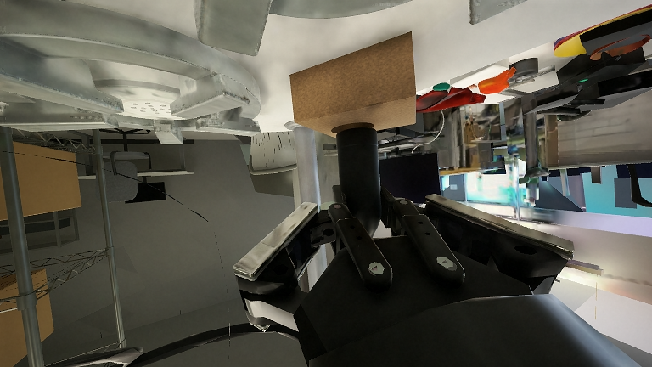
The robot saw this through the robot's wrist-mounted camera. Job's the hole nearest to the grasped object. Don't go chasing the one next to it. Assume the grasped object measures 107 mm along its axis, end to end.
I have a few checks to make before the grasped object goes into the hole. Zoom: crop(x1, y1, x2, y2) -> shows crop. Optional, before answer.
crop(280, 80, 430, 230)
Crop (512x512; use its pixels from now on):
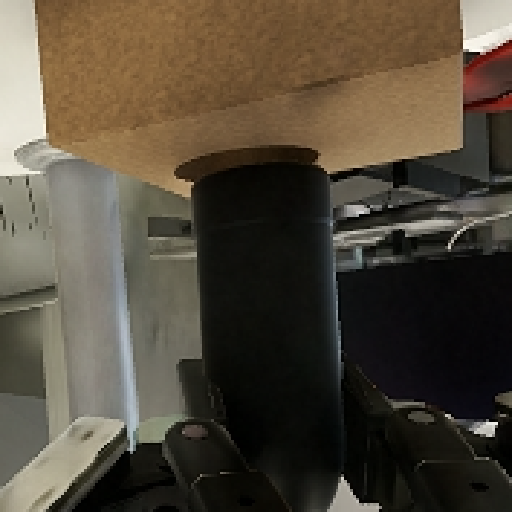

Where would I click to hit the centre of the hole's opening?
x=245, y=166

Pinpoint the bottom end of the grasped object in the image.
x=258, y=177

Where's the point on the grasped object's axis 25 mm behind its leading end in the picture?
x=265, y=286

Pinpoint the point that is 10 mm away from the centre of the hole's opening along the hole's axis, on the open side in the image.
x=249, y=208

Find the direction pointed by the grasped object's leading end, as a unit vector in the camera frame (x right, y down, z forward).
[-0.07, -1.00, -0.02]

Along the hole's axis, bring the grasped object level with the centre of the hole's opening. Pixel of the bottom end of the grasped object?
x=256, y=161

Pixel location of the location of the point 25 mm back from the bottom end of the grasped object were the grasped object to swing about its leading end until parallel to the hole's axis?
x=267, y=286

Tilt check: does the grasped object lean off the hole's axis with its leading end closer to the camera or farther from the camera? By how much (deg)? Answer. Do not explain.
1 deg farther

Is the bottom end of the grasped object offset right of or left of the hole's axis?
right

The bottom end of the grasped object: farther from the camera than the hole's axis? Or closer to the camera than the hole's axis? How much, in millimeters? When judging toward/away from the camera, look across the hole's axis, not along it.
Can't tell exactly from this view: somewhere between 12.0 mm closer and 1.0 mm farther. A closer look or another angle would help.
